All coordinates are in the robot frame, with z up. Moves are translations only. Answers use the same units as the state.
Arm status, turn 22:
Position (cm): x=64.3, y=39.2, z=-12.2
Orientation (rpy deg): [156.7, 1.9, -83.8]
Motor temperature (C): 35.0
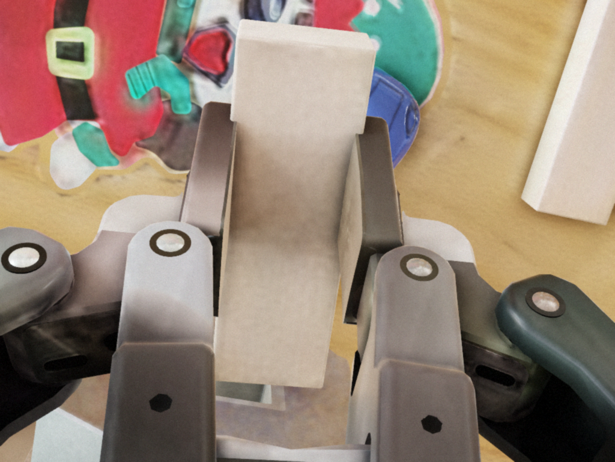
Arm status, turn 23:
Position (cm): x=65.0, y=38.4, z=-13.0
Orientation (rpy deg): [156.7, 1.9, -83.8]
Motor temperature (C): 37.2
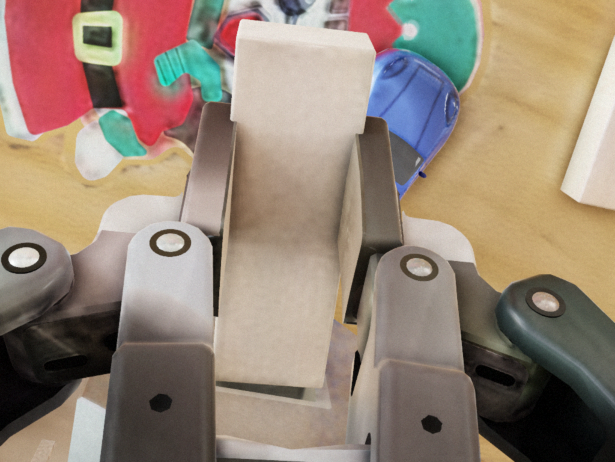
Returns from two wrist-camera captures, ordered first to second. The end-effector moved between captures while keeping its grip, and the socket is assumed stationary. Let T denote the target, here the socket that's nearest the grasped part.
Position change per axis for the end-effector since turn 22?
x=0.7, y=-0.8, z=-0.8
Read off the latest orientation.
[156.7, 1.9, -83.8]
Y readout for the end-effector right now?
38.4 cm
